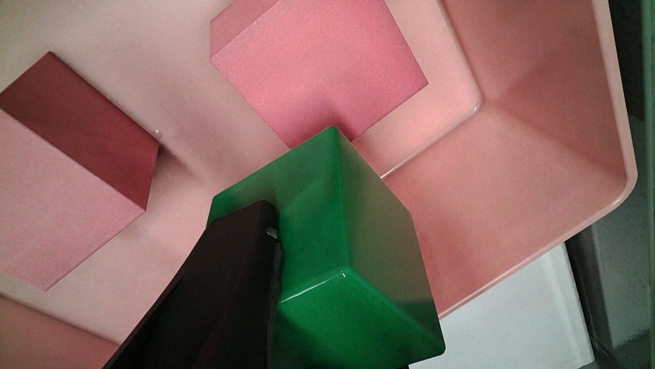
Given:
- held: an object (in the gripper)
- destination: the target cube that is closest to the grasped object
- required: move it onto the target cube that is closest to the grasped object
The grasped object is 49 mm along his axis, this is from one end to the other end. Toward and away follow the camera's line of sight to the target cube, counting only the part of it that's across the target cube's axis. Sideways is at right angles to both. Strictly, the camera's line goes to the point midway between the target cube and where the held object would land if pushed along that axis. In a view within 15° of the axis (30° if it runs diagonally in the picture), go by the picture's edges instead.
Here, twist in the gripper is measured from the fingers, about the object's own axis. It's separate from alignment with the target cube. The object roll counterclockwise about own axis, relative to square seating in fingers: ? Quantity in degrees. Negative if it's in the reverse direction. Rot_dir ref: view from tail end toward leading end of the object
1
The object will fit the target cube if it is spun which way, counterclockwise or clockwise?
clockwise
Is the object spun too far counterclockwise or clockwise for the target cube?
Counterclockwise
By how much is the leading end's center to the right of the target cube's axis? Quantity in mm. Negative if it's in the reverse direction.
-25
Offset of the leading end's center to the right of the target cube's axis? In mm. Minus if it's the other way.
-25
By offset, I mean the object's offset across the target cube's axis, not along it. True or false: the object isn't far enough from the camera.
False
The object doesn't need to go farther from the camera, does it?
No, it doesn't.
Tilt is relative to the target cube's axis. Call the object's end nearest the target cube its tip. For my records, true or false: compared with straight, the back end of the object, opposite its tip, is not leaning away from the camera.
False
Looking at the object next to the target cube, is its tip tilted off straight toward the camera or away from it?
Its tip is tilted off toward the camera.
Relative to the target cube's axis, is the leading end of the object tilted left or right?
Right
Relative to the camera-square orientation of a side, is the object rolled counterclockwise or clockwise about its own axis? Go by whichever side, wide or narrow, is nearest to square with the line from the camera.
Counterclockwise
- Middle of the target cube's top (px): x=328, y=73
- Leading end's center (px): x=315, y=204
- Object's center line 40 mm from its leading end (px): x=318, y=316
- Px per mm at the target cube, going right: 2.8
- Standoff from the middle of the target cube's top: 33 mm
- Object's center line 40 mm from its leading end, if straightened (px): x=350, y=297
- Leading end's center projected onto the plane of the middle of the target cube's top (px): x=297, y=156
